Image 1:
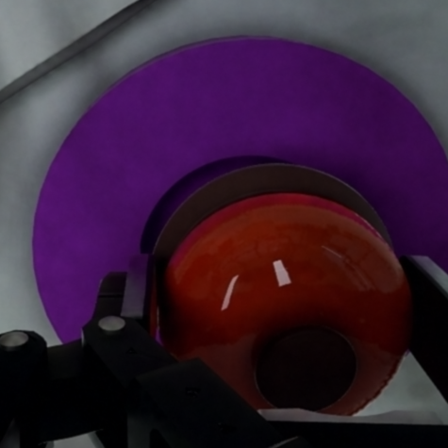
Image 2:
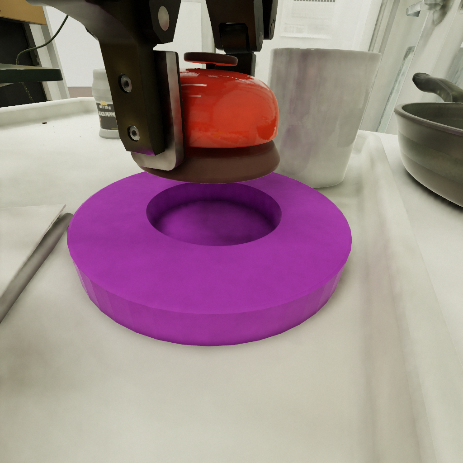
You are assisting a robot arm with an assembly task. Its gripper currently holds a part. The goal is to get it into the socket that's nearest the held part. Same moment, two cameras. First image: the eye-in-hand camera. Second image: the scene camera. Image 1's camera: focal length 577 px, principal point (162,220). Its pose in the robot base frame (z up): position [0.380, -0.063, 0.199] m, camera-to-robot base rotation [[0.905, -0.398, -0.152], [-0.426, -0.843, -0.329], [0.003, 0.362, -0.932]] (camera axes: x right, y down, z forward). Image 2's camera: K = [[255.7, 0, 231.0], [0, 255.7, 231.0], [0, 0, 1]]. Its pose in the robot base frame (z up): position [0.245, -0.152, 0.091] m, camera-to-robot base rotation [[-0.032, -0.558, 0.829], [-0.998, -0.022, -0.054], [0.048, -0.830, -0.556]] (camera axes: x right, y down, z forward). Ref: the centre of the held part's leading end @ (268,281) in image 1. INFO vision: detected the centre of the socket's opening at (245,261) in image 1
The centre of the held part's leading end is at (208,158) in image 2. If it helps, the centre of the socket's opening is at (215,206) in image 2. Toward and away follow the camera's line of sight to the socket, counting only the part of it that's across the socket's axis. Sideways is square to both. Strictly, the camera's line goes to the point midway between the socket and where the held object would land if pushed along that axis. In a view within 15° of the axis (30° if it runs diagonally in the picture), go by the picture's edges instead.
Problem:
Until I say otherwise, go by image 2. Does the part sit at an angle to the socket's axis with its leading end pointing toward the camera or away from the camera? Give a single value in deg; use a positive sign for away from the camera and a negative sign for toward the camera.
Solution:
-1
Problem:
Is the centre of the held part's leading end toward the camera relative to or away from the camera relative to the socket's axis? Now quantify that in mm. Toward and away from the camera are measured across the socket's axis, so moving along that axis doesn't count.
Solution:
Away, 5.1 mm
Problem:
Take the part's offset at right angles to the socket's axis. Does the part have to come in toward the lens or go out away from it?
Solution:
in
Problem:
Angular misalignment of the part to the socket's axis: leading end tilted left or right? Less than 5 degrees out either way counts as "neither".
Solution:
neither
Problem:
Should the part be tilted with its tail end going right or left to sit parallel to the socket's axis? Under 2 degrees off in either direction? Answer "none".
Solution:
none
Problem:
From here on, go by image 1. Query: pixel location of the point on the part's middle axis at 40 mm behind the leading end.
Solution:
(300,360)
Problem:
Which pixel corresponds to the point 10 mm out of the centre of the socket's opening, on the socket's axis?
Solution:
(249,274)
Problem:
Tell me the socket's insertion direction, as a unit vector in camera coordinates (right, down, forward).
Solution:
[0.00, -0.36, 0.93]
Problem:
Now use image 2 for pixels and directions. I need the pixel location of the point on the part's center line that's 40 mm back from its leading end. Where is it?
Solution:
(208,65)
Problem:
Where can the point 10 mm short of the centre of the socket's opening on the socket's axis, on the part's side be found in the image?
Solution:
(215,189)
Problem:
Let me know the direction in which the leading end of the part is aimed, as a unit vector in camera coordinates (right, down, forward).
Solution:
[-0.04, 0.84, 0.54]
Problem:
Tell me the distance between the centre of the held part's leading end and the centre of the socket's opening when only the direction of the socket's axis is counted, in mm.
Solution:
25.1 mm
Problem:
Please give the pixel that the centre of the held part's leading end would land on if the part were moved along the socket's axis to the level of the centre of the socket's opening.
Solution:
(209,202)
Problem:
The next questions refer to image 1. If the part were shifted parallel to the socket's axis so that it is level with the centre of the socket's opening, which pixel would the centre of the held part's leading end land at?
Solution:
(255,247)
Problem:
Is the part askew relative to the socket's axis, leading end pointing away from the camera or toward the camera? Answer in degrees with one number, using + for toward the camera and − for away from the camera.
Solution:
-1
